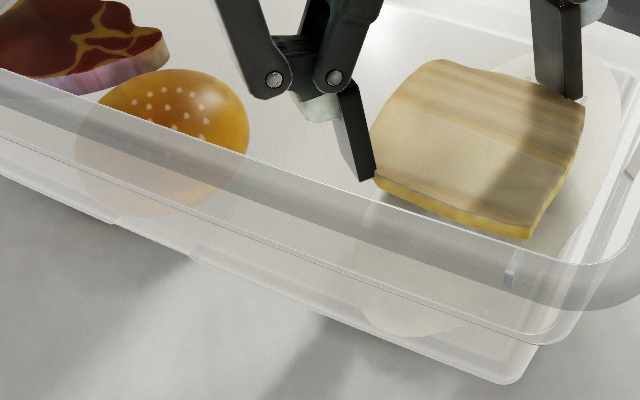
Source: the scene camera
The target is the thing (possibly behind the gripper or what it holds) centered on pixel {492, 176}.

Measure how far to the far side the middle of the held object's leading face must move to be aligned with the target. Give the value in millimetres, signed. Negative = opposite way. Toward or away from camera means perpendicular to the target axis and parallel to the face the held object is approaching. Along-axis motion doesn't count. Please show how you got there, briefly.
Bottom at (471, 147), target at (492, 176)
Gap along the axis ≈ 15.0 mm
Pushed straight on, it lands at (470, 173)
Its miss has a component of 1.9 px to the far side
Scale that way ≈ 2.2 px/mm
Offset = 1.9 / 2.2 = 0.9 mm
Final answer: -0.9

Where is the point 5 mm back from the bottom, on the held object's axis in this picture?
(471, 138)

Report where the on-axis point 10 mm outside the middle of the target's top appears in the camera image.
(493, 159)

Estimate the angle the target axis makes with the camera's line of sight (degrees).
37 degrees
